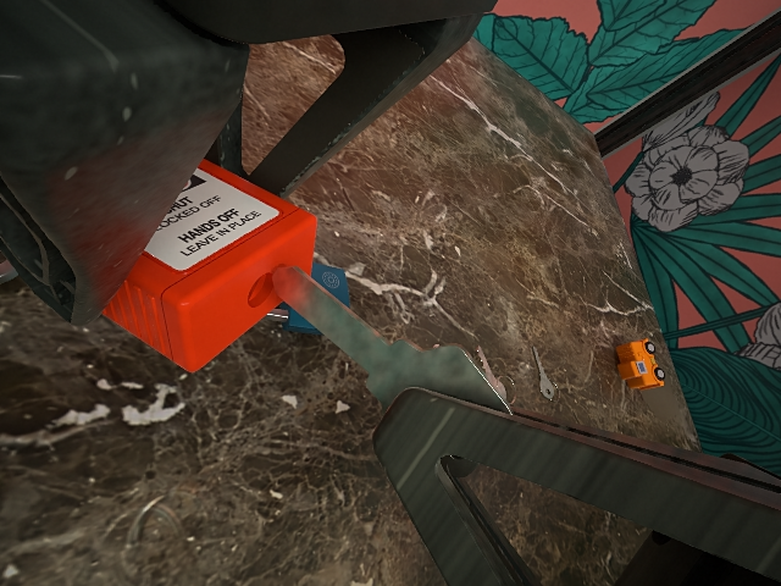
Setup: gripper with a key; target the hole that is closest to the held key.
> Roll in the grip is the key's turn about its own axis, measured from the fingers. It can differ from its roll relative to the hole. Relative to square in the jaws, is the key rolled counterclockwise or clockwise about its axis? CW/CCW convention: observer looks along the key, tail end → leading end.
Counterclockwise
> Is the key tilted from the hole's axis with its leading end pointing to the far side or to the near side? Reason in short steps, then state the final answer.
If it were straight, the key would be seen about 63° from end-on
It's seen about 66° from end-on
Its tail end leans 66 - 63 = 3° to the far side, so its leading end points to the near side
Answer: Near side
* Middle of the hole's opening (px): (261, 290)
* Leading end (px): (276, 271)
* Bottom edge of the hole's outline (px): (250, 307)
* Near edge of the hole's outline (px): (252, 285)
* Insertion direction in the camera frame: [-0.86, -0.46, 0.23]
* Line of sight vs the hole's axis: 62°
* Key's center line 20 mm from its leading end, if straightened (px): (355, 316)
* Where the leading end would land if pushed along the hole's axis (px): (271, 269)
